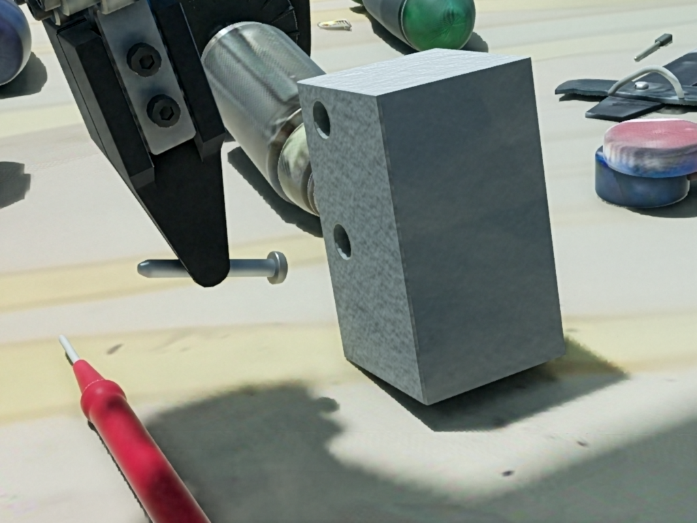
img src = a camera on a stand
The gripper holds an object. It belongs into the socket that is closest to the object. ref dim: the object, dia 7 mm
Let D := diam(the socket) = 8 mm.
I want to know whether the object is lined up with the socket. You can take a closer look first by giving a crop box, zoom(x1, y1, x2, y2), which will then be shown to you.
zoom(140, 150, 440, 450)
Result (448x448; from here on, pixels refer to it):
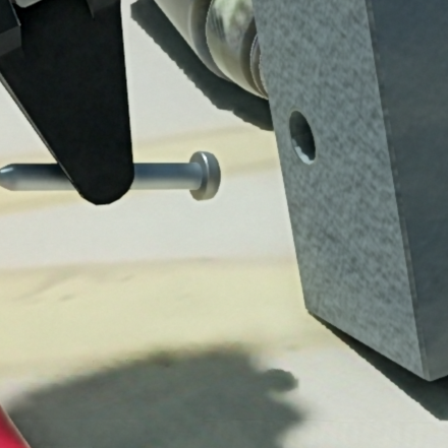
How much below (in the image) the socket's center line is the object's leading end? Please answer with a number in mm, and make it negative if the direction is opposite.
1.7
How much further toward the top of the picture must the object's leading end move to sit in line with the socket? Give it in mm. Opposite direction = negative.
1.7
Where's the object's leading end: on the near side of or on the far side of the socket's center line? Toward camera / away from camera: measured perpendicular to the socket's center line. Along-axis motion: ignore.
Near side
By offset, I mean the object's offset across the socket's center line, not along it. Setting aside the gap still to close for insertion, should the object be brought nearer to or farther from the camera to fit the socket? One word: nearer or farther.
farther
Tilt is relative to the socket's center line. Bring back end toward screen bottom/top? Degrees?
Toward screen bottom, 15°
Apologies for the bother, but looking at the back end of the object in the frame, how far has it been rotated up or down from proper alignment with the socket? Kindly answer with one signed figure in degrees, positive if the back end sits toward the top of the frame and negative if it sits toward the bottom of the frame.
+15°
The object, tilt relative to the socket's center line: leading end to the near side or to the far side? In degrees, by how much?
Far side, 6°
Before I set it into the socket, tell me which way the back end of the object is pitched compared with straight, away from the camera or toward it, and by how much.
Toward the camera by 6°
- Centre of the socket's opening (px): (302, 137)
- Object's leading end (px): (215, 175)
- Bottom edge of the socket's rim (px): (310, 164)
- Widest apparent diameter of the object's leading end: 48 px
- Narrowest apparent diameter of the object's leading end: 21 px
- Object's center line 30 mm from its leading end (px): (11, 177)
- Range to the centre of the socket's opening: 26.7 cm
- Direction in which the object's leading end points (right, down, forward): [0.88, 0.00, 0.47]
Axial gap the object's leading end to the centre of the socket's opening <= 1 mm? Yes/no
No
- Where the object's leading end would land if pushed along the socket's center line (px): (310, 147)
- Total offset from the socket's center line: 2.6 mm
